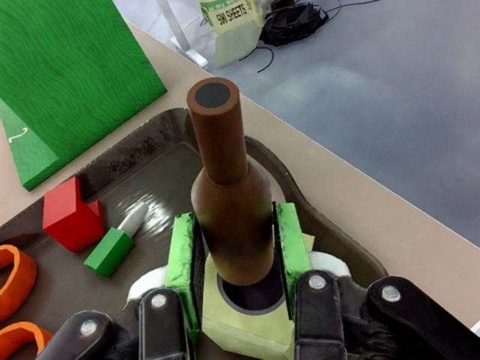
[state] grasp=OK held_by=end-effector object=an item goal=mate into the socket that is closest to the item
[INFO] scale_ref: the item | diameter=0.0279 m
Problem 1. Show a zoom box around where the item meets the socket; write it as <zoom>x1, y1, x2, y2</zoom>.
<zoom>90, 70, 380, 360</zoom>
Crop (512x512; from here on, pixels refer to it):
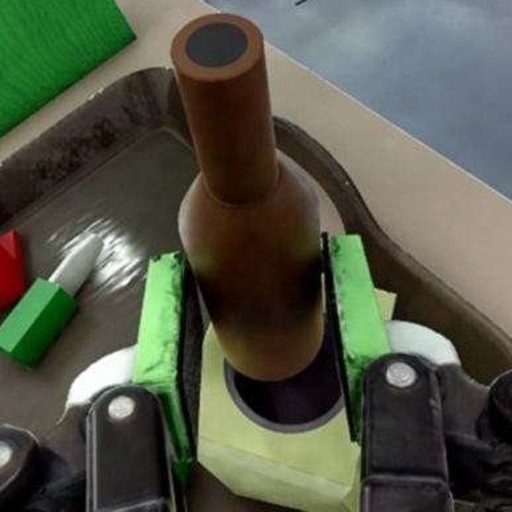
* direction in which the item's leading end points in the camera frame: [0.08, 0.55, 0.83]
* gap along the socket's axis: 6.5 mm
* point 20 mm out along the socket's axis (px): (292,342)

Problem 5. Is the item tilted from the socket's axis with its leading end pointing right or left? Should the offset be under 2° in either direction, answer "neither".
right
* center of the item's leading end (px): (270,329)
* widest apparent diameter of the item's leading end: 106 px
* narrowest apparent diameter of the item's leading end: 99 px
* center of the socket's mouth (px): (289,364)
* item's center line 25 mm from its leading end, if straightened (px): (271,295)
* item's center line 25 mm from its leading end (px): (262,288)
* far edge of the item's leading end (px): (274,282)

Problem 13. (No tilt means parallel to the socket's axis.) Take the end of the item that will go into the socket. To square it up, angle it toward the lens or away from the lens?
Away from the lens

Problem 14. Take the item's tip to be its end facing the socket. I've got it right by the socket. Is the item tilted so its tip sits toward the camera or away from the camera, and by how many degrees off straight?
Tip toward the camera, 4°

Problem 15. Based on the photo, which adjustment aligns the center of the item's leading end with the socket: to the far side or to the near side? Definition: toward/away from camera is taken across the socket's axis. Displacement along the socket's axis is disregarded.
near side

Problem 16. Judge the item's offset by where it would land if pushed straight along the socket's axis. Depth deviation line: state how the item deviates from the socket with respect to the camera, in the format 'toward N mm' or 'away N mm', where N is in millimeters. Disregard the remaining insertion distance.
away 7.1 mm

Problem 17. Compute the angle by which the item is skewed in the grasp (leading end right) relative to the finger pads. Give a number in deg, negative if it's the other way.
0
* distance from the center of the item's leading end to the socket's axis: 9.1 mm
